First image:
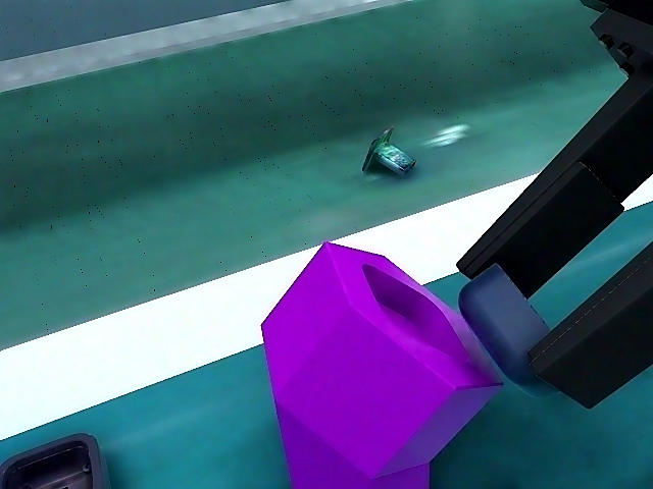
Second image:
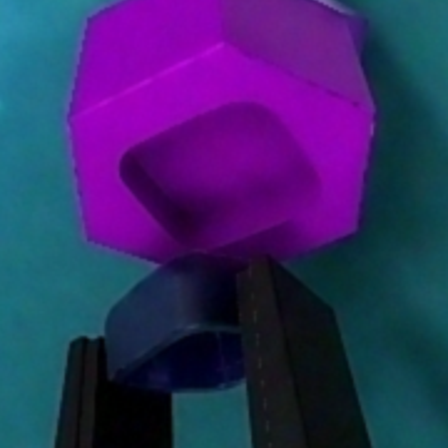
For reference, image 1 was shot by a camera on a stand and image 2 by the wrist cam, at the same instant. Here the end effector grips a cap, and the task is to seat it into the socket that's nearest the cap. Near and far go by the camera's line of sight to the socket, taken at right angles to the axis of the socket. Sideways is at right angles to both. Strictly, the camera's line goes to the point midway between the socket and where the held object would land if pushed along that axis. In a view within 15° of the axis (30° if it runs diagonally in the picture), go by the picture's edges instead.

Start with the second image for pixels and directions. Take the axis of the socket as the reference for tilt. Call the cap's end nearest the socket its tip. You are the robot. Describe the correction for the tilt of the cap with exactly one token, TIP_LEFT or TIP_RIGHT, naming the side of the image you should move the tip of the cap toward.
TIP_RIGHT
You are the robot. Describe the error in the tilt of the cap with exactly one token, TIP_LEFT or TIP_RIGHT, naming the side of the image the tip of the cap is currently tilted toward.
TIP_LEFT
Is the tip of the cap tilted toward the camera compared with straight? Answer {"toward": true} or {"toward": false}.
{"toward": true}
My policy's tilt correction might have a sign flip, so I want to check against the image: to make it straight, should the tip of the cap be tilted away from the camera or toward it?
The tip should be tilted away from the camera.
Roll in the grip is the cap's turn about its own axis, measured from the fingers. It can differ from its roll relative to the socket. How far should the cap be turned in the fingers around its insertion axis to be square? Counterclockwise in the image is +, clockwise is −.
-21.2°
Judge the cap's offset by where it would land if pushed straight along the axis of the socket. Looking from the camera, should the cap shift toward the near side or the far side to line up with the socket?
Near side
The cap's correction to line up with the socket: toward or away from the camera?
Toward
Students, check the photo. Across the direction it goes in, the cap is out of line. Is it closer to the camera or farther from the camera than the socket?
Farther
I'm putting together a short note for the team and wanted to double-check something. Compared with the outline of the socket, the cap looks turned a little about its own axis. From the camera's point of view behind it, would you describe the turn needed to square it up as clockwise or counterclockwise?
Clockwise
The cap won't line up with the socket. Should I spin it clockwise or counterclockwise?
Spin it 26.3° clockwise.
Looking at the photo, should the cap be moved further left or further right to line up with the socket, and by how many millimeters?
Further right, 5.5 mm
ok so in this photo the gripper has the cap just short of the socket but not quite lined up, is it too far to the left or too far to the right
too far to the left
